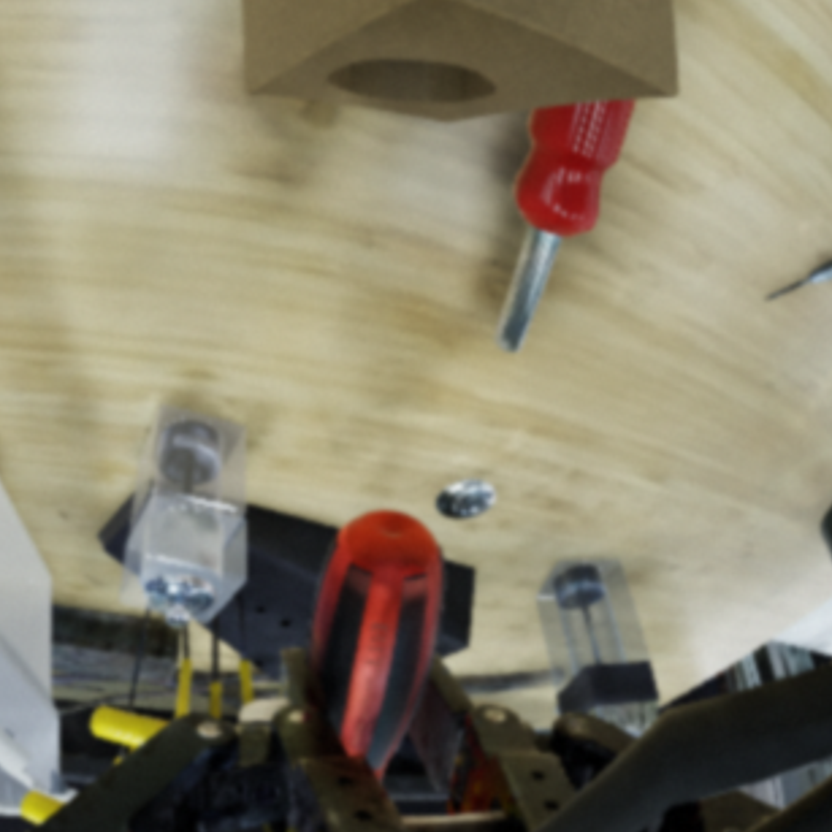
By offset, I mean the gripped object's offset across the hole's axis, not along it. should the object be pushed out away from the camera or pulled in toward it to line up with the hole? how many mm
pushed out away from the camera, 5.0 mm
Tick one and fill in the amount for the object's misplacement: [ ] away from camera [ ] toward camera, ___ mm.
Toward camera, 5.0 mm
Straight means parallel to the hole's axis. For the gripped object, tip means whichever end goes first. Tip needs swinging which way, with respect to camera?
Away from the camera.
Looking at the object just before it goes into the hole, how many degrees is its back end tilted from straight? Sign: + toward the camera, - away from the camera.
-8°
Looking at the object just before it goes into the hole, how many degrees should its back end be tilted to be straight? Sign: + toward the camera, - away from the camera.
+8°
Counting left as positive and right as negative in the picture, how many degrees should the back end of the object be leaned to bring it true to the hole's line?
-2°
